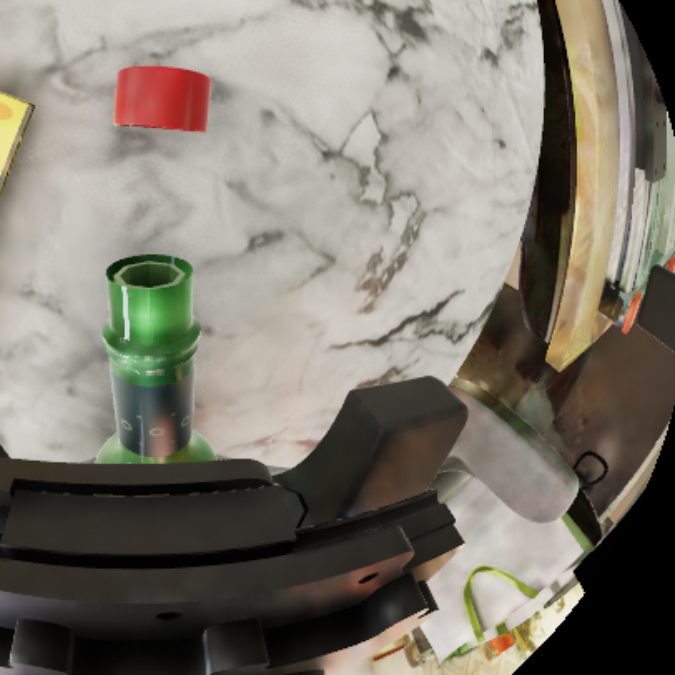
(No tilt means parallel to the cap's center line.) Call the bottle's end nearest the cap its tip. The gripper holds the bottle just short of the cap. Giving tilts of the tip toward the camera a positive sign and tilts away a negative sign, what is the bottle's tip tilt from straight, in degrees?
+2°
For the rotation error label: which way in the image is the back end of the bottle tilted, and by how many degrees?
Right, 6°
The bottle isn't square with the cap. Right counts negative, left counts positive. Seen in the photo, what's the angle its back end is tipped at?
-6°
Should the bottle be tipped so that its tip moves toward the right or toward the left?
Its tip should move toward the right.
